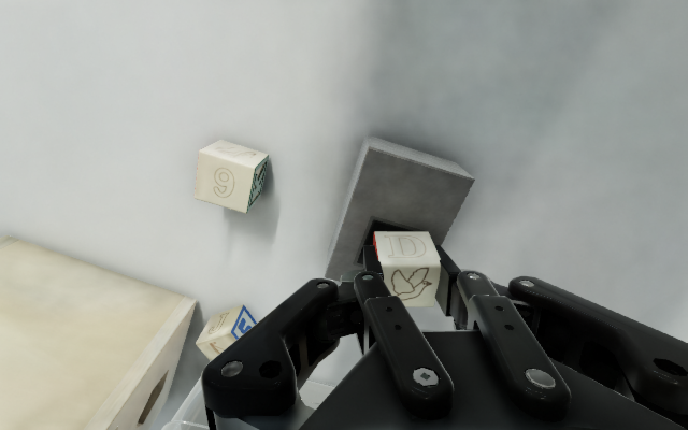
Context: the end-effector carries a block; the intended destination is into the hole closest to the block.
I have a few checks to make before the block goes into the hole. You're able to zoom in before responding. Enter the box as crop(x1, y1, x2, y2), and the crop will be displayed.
crop(350, 150, 520, 320)
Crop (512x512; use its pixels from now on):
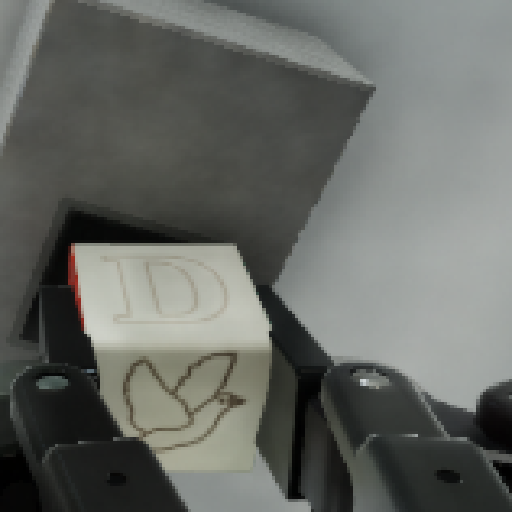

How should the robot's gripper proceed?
Swing the block's rear end 5° nearer to the camera, pivoting on its leading end. Twist it 17° clockwise, as seen from its rear end. Move the block 4.5 mm to the left and 2.0 mm nearer to the camera. Then slide it straight in.

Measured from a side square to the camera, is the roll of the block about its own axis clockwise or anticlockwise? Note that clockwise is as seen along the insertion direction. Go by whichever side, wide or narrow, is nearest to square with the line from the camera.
Clockwise

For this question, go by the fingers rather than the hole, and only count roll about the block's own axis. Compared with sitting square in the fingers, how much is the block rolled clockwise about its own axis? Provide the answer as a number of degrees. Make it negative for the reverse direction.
+1

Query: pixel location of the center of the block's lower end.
(145, 305)

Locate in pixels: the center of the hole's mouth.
(119, 296)

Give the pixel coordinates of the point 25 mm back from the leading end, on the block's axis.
(168, 394)

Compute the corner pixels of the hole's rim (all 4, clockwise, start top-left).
(69, 207), (226, 252), (165, 378), (18, 338)

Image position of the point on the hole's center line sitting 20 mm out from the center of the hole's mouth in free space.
(132, 356)

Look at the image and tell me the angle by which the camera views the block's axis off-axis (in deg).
38°

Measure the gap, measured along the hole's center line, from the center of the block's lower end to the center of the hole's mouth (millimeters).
1.7 mm

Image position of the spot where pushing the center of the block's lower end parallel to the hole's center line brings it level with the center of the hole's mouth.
(144, 300)

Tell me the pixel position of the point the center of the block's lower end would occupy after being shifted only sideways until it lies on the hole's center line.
(120, 301)

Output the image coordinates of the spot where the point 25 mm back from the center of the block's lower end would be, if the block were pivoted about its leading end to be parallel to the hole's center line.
(166, 384)
